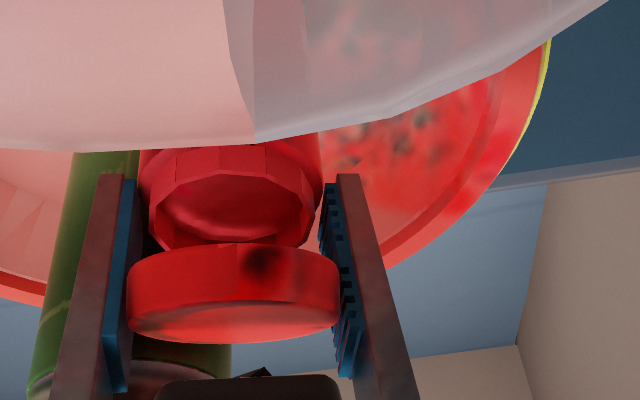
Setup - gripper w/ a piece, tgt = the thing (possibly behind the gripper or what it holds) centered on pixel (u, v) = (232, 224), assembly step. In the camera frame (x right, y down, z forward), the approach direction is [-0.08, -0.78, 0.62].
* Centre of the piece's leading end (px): x=235, y=273
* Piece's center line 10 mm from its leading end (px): x=235, y=317
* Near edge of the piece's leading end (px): x=235, y=240
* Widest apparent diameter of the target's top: 166 px
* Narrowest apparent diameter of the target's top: 98 px
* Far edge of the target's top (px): x=232, y=269
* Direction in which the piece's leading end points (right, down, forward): [-0.05, -0.93, 0.37]
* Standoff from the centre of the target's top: 16.9 mm
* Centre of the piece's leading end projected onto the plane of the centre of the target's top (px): x=234, y=215
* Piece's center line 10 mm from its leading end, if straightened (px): x=235, y=312
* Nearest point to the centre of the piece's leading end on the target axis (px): x=232, y=282
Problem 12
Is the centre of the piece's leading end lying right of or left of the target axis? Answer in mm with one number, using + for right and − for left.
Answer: 0.6
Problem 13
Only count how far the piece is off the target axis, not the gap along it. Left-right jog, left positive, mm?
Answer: 0.6 mm
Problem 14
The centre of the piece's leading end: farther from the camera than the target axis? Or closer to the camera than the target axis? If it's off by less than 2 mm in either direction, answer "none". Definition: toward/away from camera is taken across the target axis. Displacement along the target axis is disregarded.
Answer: Closer
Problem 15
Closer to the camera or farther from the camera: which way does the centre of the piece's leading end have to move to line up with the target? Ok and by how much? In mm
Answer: Farther, 3.7 mm
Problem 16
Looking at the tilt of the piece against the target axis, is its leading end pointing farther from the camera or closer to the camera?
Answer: Closer
